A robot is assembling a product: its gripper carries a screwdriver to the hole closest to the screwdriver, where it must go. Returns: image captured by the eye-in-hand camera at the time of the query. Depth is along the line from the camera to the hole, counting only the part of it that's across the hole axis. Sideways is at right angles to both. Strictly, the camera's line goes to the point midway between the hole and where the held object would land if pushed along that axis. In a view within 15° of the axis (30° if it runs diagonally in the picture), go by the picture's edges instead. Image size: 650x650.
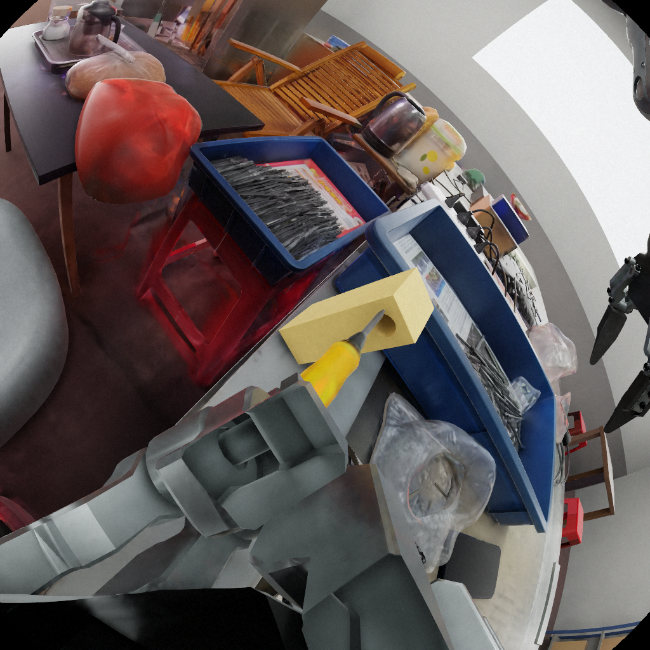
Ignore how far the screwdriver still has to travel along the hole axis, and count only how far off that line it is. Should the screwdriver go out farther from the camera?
Yes
